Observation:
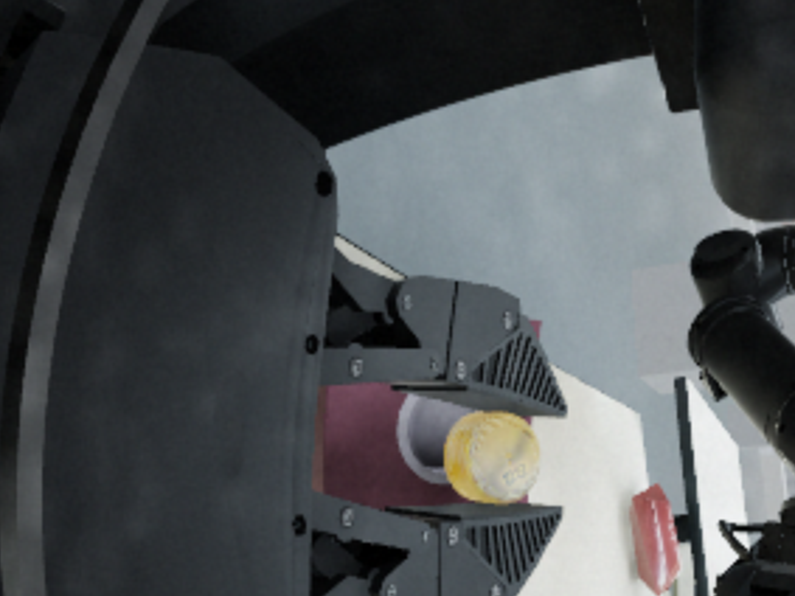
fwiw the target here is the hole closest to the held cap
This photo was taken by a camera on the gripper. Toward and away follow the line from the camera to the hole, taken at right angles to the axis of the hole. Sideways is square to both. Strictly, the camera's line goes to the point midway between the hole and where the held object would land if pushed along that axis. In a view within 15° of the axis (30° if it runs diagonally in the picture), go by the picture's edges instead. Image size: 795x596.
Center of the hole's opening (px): [449, 428]
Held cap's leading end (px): [481, 456]
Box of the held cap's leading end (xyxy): [442, 411, 516, 501]
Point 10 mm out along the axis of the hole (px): [460, 432]
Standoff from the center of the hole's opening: 14.3 mm
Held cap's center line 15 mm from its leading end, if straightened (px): [501, 465]
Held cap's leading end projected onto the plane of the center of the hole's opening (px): [463, 449]

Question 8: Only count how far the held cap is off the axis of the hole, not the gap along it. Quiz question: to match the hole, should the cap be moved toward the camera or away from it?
Toward it

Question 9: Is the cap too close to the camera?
No.

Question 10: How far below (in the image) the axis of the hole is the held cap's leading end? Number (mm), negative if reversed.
4.9

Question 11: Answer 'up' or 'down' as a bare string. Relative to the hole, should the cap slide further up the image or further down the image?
up

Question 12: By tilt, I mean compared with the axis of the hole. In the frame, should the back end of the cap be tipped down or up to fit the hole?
down

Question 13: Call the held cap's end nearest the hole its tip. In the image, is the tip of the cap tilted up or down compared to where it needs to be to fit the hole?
down
